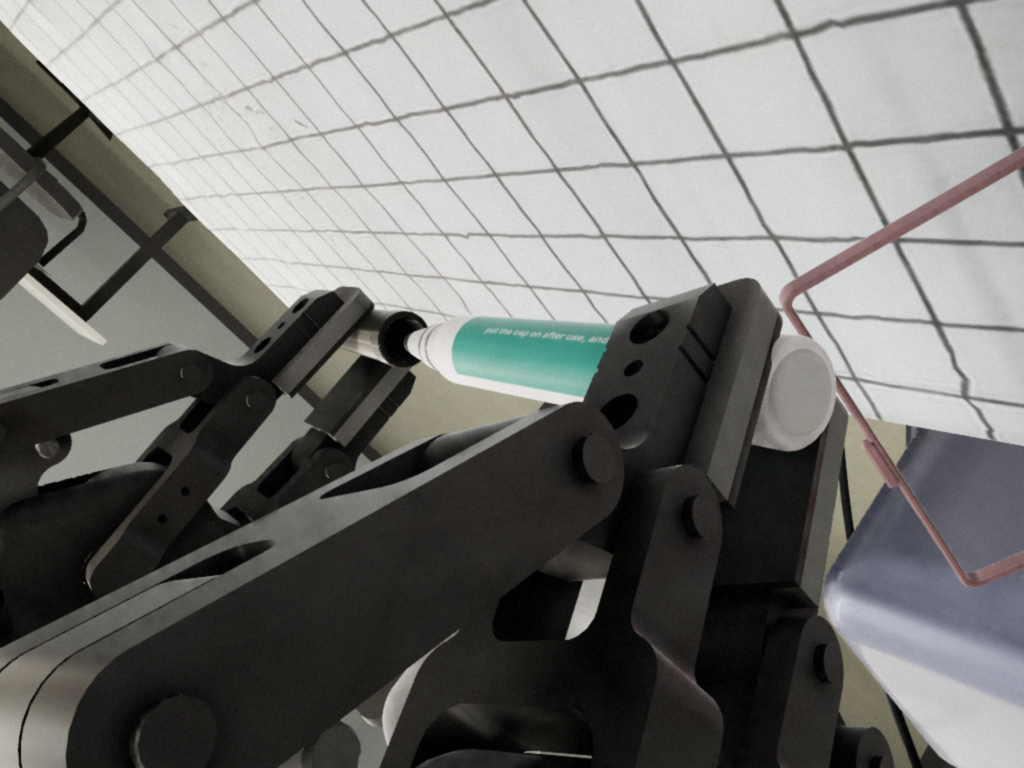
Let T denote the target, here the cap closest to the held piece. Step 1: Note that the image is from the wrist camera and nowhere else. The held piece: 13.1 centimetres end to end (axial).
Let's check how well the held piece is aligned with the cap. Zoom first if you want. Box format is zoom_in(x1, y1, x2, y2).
zoom_in(300, 240, 470, 410)
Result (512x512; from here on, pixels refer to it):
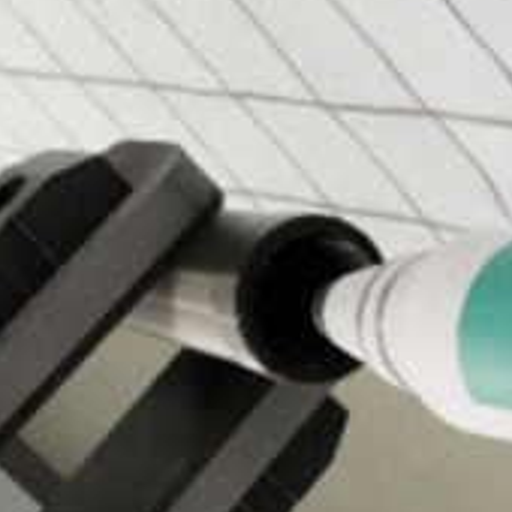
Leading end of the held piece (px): (319, 307)
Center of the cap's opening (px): (317, 300)
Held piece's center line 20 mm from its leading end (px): (424, 321)
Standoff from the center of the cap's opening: 0.0169 m
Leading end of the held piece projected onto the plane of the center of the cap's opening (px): (240, 291)
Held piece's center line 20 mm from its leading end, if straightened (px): (425, 328)
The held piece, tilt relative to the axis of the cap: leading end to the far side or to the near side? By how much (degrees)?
0.5 degrees to the far side
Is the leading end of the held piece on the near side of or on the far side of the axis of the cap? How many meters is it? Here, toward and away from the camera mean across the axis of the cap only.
0.0079 m to the near side
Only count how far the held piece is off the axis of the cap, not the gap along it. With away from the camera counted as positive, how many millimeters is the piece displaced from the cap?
-7.9 mm
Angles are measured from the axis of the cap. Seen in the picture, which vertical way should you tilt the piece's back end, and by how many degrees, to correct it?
Down, 1.6°
